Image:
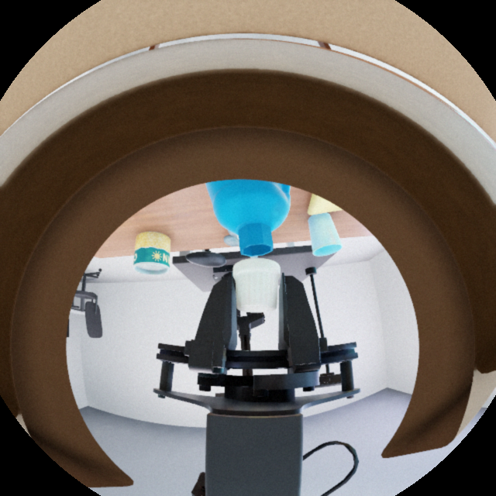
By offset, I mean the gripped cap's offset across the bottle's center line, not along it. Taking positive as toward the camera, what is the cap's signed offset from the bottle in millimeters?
+2.8 mm

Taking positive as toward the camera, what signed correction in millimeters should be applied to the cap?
-2.8 mm

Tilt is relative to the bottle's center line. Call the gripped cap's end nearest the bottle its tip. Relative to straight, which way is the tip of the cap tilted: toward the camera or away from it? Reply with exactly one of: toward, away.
away

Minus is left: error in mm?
-1.3 mm

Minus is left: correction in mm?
1.3 mm

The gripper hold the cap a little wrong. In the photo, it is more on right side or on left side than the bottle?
Left side

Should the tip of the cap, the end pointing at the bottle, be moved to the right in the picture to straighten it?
No

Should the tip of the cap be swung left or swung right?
It should be swung left.
